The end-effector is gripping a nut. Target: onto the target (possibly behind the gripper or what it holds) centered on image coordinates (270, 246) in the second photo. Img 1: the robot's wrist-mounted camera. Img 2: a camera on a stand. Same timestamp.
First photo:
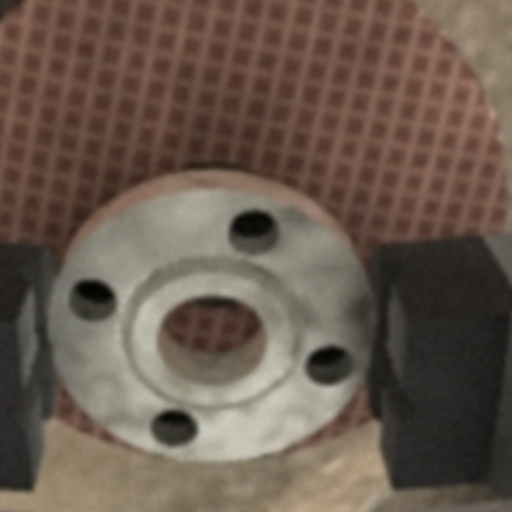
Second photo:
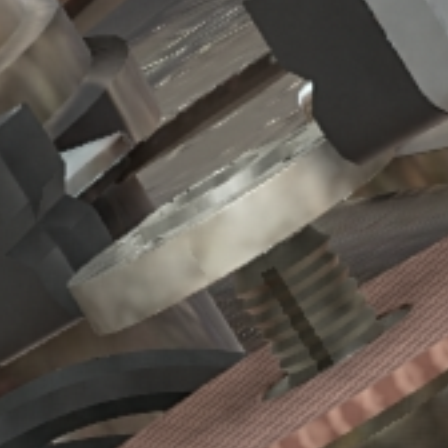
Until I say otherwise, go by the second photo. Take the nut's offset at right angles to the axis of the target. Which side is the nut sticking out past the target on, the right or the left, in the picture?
left
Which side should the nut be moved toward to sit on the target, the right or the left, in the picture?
right
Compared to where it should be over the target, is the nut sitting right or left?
left
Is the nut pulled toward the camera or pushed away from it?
pulled
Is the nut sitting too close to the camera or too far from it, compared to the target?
Too close
